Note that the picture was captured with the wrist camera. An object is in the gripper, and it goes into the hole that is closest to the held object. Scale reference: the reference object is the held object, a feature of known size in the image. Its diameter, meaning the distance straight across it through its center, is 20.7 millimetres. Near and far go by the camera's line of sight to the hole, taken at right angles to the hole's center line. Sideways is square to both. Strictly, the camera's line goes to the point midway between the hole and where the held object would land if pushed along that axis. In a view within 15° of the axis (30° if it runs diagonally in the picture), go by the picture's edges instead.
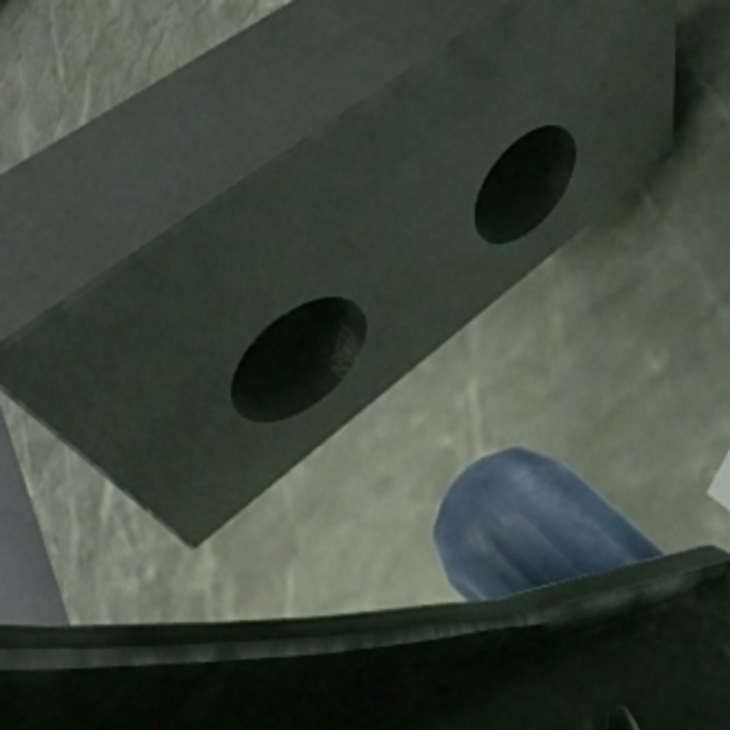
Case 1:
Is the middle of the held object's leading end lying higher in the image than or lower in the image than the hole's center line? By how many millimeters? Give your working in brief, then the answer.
Leading end at (470, 485), hole at (302, 360)
Gap along the axis ≈ 34.0 mm
Pushed straight in, it lands at (315, 335)
Its miss has a component of 27.2 px toward the top of the picture
Scale that way ≈ 7.13 px/mm
Offset = 27.2 / 7.13 = 3.8 mm
Answer: higher, 3.8 mm
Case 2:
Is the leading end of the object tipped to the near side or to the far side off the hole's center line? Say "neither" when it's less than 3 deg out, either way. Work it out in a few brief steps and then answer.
Leading end at (470, 485)
10 mm back along its center line: (523, 536)
If it were straight, that would be at (522, 536)
The difference has a component of 0.3 px to the far side
At about 2.56 px/mm, that's 0.3 / 2.56 = 0.1 mm
Its tail end leans asin(0.1 / 10) = 1° that way, so its leading end points to the near side
Answer: neither
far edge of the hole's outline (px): (333, 389)
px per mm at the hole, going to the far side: 4.0
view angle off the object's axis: 68 deg
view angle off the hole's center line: 55 deg
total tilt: 1 deg
